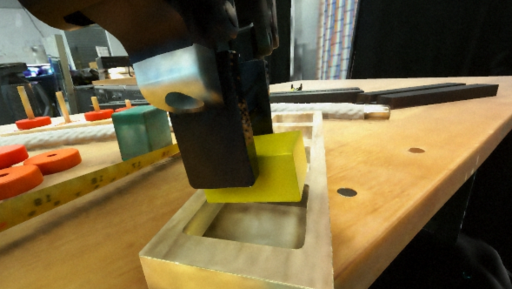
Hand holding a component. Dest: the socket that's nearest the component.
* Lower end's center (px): [261, 184]
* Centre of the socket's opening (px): [252, 205]
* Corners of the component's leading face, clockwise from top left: [234, 172], [307, 167], [301, 202], [207, 203]
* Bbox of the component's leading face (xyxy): [207, 167, 307, 203]
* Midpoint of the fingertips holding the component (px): [245, 167]
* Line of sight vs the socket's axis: 57.7°
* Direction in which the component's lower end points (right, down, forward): [0.20, 0.94, 0.27]
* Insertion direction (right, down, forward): [0.09, 0.94, 0.34]
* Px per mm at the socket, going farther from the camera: 1.5
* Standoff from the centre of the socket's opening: 6 mm
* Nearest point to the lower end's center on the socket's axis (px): [251, 191]
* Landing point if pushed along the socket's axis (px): [261, 198]
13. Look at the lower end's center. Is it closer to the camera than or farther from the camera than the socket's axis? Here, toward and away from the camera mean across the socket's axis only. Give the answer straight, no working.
Farther
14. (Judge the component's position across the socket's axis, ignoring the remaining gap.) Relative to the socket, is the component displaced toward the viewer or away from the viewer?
Away from the viewer
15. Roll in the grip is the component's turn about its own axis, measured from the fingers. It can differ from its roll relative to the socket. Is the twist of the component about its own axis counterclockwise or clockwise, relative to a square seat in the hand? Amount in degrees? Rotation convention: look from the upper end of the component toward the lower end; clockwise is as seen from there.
Clockwise, 1.5°
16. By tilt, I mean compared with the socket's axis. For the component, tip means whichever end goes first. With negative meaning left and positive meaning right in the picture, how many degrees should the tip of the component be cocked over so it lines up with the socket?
-6.7°
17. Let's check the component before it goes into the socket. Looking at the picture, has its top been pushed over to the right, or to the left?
Left
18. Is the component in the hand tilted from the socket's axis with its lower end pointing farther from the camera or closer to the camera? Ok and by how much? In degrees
Closer, 3.8°
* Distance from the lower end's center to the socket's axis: 6 mm
